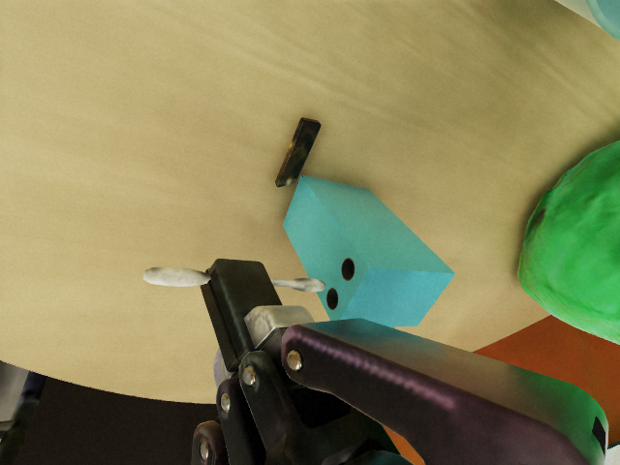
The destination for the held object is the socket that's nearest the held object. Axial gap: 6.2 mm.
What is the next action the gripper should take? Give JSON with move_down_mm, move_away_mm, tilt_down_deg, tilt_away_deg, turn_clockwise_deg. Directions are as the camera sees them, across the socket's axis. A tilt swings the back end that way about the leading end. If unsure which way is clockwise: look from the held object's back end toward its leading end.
{"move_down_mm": 6.1, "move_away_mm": 2.2, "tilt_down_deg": 1, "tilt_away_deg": 15, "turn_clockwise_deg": 0}
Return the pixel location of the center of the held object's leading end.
(324, 285)
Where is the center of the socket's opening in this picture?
(332, 298)
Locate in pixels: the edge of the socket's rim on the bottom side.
(332, 309)
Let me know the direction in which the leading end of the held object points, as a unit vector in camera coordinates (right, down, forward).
[0.72, 0.16, 0.68]
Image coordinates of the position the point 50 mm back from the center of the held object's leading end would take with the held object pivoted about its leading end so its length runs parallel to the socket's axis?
(219, 282)
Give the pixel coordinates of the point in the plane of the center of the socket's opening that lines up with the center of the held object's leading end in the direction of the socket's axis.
(334, 286)
